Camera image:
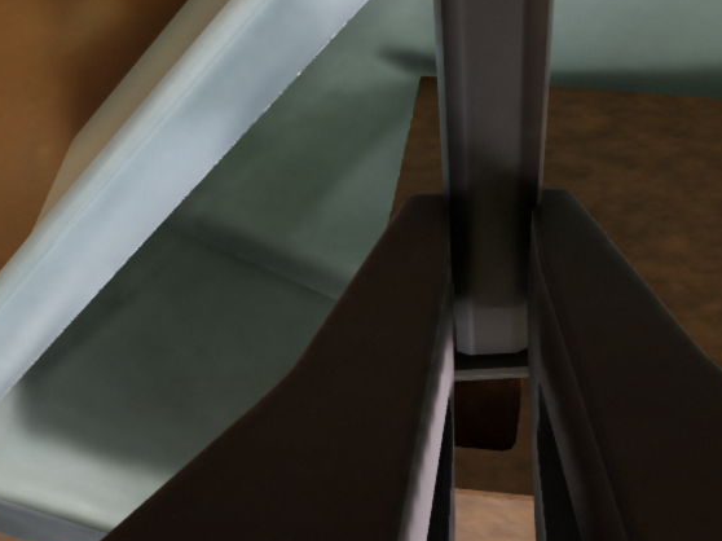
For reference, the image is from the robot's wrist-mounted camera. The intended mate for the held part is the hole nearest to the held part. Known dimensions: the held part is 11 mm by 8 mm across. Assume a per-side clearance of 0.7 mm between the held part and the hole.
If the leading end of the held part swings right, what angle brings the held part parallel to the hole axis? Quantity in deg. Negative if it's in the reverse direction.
0
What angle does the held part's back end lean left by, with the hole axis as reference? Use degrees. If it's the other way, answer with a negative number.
0
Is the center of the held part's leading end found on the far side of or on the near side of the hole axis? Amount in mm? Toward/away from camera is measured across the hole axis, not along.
3.5 mm to the near side
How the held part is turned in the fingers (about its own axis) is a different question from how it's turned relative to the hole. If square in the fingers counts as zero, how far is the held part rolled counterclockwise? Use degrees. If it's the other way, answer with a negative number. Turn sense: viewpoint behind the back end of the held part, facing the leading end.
+2
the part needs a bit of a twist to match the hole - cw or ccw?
cw
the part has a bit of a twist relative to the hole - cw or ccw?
ccw
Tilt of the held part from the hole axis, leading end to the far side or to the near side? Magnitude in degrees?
16° to the far side
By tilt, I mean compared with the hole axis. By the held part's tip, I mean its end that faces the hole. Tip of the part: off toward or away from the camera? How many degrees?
Away, 16°
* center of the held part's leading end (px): (474, 341)
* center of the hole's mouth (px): (455, 405)
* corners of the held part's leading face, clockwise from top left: (410, 302), (533, 296), (539, 380), (413, 387)
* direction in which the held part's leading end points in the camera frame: [0.00, 0.50, 0.86]
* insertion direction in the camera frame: [0.01, 0.72, 0.70]
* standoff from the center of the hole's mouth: 14.3 mm
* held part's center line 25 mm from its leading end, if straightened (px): (471, 137)
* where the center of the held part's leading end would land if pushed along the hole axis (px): (475, 435)
